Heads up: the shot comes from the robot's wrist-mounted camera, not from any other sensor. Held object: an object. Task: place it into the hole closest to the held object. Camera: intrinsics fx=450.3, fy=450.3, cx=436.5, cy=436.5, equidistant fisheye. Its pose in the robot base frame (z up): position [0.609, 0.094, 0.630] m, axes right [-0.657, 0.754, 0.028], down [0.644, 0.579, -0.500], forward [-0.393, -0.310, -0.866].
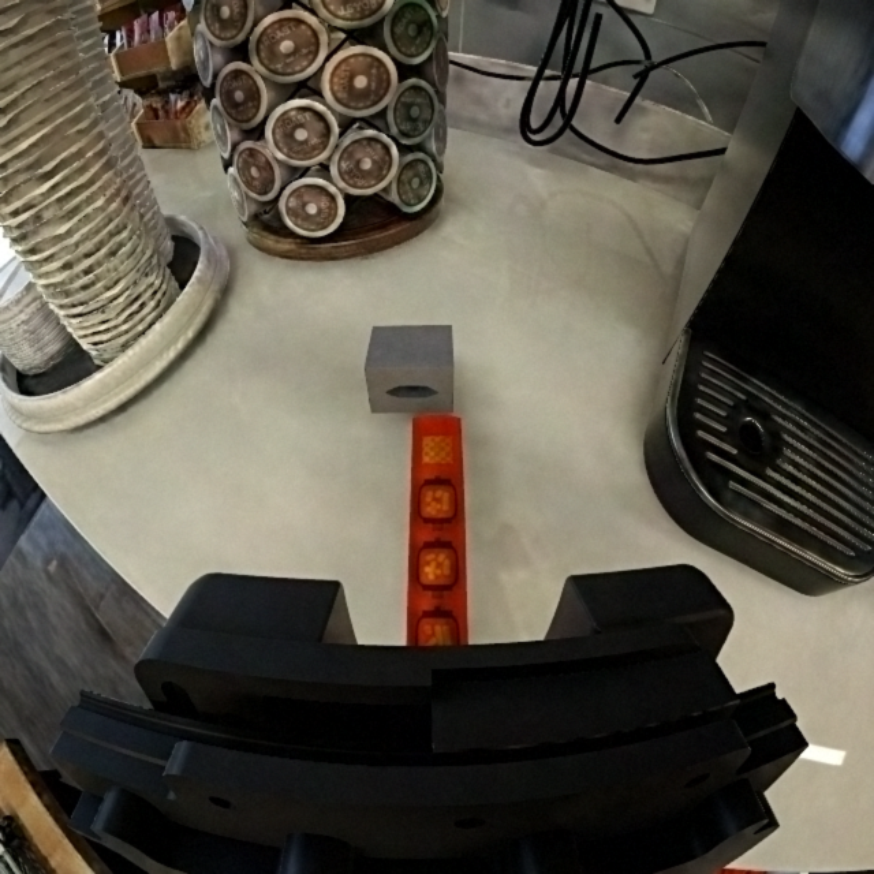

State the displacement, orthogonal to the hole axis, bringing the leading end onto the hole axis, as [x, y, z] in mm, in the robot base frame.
[6.0, -10.1, 8.5]
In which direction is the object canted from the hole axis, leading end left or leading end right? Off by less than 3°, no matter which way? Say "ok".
ok
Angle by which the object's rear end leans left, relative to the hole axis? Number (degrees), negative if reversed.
-1
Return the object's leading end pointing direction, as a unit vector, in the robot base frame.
[-0.75, -0.66, -0.05]
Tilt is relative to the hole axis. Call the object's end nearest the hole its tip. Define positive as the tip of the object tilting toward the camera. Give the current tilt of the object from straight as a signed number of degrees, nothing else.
10
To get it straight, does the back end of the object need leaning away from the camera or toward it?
Toward the camera
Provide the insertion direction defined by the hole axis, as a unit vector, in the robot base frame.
[-0.74, -0.63, -0.23]
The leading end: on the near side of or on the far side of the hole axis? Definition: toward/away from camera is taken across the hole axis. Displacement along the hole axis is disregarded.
Far side
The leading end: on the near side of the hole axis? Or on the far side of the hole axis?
Far side
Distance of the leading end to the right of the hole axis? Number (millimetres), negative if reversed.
11.6
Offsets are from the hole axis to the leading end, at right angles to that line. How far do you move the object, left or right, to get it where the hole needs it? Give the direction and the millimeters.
11.6 mm left
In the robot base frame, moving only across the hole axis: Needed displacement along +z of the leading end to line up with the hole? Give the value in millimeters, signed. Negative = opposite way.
8.5
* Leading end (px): (436, 417)
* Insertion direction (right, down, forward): [0.00, -0.73, 0.69]
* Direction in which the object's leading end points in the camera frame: [0.00, -0.84, 0.54]
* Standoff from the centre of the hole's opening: 7.3 mm
